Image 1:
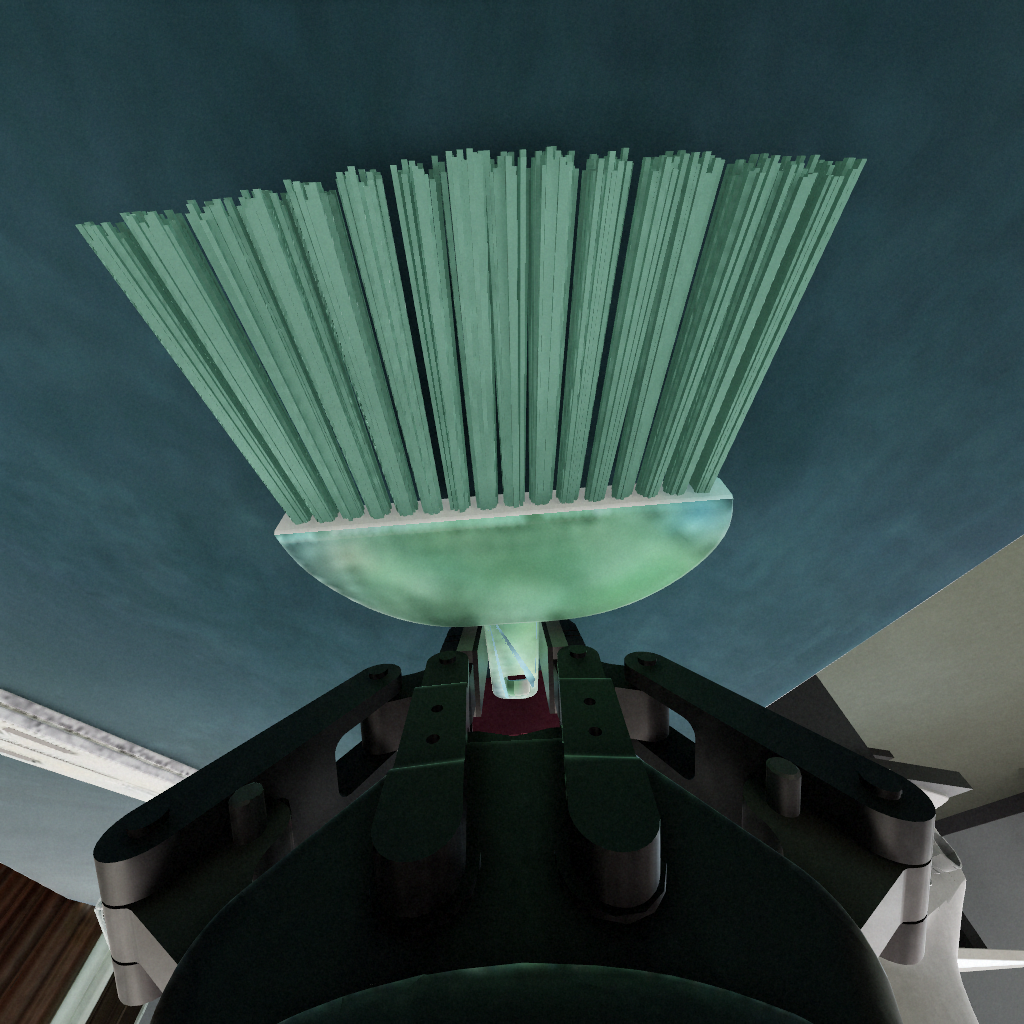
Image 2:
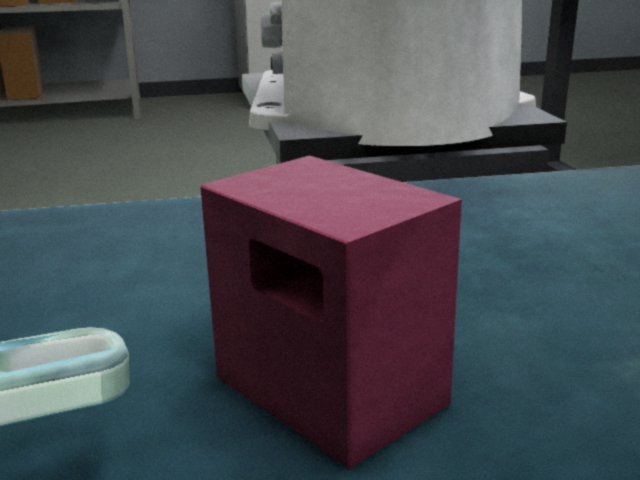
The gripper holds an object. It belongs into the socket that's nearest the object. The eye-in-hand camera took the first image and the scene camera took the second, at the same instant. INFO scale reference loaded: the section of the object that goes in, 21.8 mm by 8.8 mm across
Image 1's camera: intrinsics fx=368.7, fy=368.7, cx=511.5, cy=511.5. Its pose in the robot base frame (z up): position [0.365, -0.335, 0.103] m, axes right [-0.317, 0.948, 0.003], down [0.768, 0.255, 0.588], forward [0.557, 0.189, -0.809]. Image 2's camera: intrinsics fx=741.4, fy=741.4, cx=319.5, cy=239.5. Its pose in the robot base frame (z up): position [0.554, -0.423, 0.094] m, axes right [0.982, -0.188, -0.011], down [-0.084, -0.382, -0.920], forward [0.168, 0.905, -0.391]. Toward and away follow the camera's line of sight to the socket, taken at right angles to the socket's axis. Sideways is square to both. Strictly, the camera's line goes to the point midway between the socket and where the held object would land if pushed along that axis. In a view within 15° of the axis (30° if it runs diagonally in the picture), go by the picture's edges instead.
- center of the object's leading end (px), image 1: (516, 690)
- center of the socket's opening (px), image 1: (506, 749)
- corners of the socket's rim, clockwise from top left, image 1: (483, 738), (530, 732), (532, 760), (482, 766)
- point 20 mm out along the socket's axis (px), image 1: (497, 732)
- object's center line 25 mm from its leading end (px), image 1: (515, 668)
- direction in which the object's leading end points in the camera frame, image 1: [0.03, 0.74, 0.67]
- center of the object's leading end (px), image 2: (126, 356)
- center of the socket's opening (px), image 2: (284, 279)
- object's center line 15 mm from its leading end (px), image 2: (56, 370)
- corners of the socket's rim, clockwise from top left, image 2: (248, 236), (322, 269), (323, 324), (251, 287)
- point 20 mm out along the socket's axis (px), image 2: (213, 306)
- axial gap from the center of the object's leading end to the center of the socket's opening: 35.5 mm
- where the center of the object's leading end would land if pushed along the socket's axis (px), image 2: (252, 304)
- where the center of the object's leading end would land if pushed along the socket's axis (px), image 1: (529, 723)

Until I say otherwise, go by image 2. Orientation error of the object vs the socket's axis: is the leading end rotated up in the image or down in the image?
down

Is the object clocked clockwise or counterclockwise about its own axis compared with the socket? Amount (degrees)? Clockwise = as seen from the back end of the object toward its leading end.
1 degree counterclockwise

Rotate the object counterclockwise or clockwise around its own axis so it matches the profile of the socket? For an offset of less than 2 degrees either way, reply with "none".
none

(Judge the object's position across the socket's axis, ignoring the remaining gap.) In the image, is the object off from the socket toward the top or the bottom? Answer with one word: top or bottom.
bottom

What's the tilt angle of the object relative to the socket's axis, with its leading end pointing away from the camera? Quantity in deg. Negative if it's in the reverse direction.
-6

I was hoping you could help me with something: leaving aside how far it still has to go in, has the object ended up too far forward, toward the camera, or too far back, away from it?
back

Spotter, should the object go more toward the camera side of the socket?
Yes

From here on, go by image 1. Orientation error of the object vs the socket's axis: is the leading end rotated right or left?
left

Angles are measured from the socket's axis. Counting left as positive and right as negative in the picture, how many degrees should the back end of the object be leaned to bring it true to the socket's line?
7°

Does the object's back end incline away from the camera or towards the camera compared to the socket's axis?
towards
